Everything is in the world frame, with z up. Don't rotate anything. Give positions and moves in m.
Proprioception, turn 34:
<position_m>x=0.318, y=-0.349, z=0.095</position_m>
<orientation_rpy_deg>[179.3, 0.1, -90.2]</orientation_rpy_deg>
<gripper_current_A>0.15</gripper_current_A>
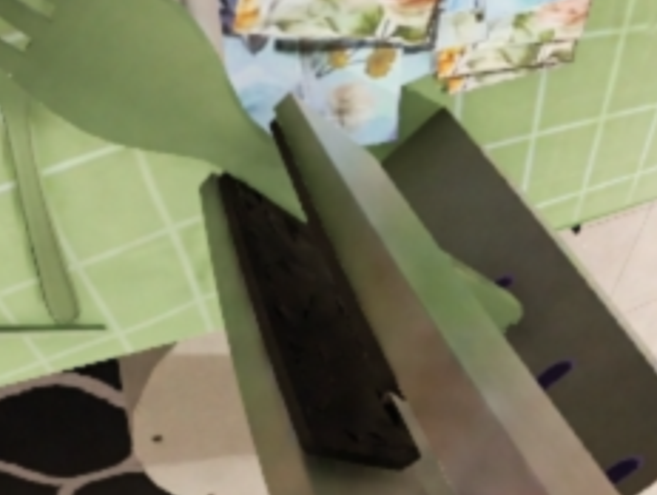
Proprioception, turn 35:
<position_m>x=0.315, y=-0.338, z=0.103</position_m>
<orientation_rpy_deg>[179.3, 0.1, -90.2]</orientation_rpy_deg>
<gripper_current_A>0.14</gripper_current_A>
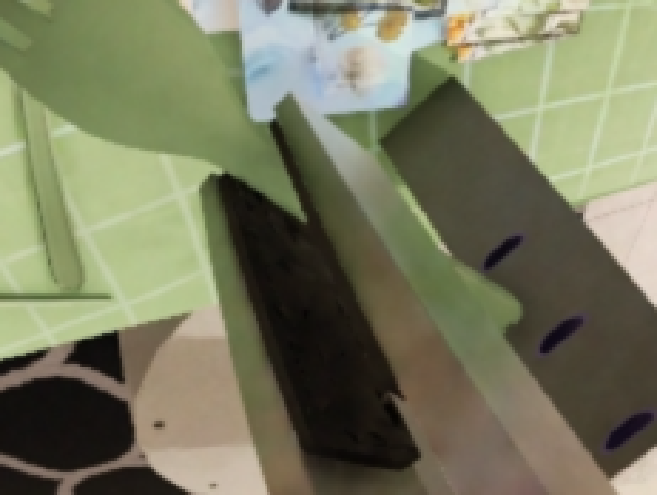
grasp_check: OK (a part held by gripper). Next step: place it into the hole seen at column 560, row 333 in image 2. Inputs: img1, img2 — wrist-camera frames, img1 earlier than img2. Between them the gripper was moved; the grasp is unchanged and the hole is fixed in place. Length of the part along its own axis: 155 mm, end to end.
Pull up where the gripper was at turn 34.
x=0.318, y=-0.349, z=0.095
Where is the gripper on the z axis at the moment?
0.103 m
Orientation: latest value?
[179.3, 0.1, -90.2]
